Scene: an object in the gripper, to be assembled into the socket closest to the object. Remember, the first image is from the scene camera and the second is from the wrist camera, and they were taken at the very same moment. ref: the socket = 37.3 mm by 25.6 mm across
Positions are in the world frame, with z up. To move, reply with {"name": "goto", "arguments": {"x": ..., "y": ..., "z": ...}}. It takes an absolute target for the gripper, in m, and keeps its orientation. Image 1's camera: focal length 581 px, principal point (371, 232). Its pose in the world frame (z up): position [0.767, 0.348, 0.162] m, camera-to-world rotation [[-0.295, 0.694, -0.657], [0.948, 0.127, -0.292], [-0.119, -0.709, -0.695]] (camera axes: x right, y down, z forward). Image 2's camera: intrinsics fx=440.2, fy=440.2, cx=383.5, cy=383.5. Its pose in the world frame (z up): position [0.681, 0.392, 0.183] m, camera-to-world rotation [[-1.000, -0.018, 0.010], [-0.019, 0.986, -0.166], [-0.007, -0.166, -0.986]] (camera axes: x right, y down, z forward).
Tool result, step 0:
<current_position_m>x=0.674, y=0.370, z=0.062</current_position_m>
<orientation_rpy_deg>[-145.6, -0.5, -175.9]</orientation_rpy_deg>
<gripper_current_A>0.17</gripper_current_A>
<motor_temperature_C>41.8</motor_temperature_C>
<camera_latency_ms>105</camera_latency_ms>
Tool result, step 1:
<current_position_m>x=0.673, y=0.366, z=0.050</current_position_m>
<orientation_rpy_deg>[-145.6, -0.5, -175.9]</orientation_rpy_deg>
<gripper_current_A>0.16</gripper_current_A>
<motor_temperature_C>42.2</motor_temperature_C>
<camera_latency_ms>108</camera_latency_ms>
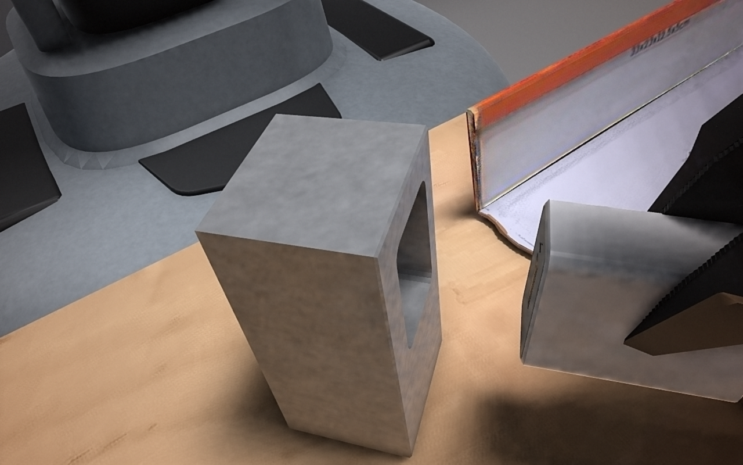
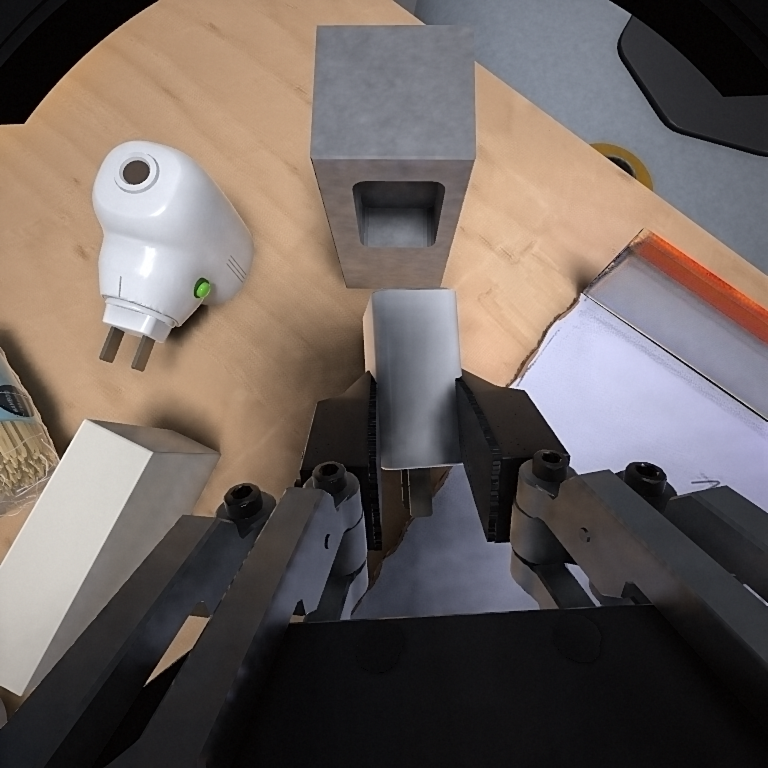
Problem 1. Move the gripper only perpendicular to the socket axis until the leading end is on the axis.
{"name": "goto", "arguments": {"x": 0.675, "y": 0.366, "z": 0.052}}
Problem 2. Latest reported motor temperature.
42.2 C
